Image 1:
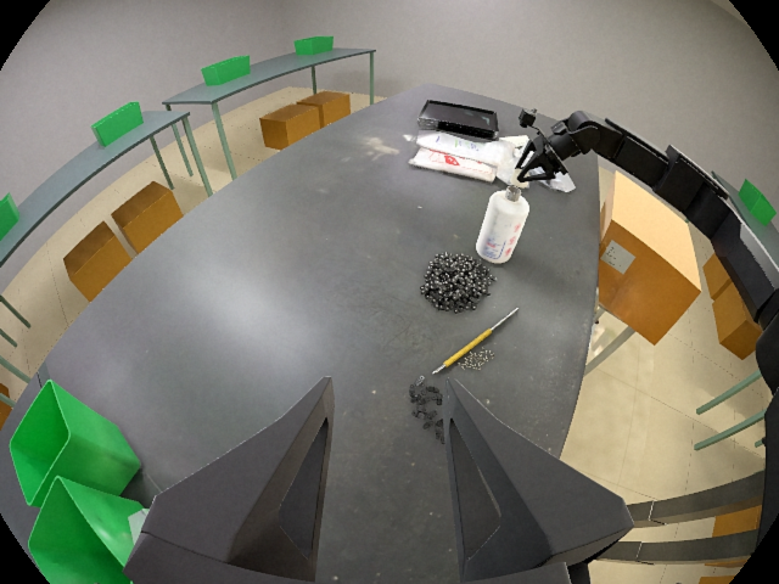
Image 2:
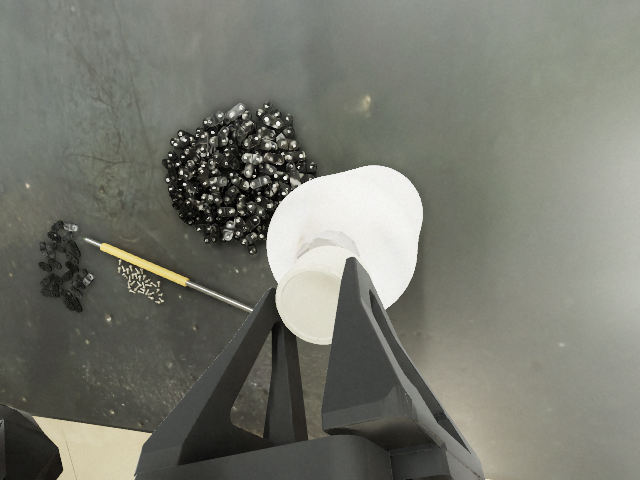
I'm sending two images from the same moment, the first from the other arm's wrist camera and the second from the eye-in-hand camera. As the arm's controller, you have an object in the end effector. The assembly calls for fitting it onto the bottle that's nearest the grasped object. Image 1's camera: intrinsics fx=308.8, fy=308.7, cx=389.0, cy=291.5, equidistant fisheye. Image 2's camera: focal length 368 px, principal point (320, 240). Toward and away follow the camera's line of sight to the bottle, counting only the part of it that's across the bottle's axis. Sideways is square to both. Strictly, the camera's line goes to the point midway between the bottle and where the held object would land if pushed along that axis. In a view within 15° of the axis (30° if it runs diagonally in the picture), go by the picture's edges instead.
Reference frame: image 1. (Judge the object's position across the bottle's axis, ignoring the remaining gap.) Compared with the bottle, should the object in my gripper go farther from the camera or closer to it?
It should go closer to the camera.
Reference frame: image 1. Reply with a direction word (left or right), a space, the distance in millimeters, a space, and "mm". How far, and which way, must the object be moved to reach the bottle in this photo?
left 4.6 mm
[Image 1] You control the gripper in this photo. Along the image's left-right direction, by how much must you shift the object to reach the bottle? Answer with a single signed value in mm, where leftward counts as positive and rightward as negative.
+4.6 mm
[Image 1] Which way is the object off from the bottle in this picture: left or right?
right
